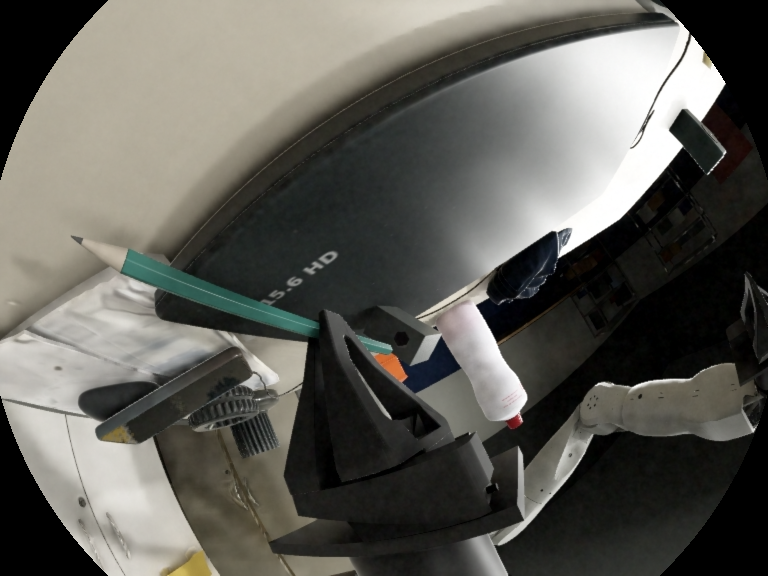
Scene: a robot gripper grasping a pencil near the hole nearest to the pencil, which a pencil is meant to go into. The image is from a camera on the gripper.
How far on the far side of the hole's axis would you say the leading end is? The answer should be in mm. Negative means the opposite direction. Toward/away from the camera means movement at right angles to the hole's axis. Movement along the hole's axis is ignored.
-1.1
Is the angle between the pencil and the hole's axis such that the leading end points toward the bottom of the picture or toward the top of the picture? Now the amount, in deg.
down, 11°
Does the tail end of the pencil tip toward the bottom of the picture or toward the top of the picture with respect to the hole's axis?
up
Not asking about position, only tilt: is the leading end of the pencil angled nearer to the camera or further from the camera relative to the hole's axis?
further
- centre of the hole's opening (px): [401, 339]
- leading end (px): [388, 350]
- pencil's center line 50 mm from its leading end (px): [345, 338]
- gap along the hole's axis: 23.6 mm
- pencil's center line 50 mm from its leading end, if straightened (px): [340, 358]
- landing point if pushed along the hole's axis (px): [404, 347]
